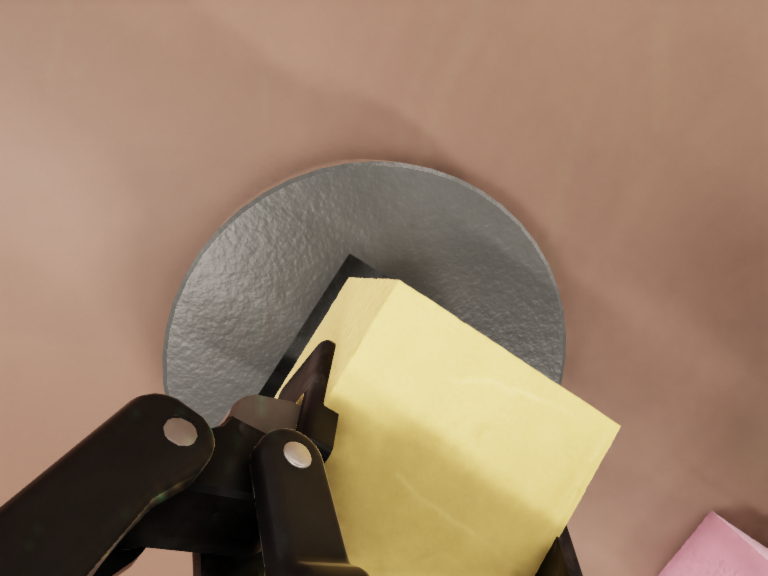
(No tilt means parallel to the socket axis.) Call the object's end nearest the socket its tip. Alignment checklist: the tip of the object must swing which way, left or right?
right
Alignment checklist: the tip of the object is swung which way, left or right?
left
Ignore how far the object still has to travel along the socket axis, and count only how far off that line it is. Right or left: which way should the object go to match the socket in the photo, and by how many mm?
Right, 3.4 mm
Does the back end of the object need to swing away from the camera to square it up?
Yes
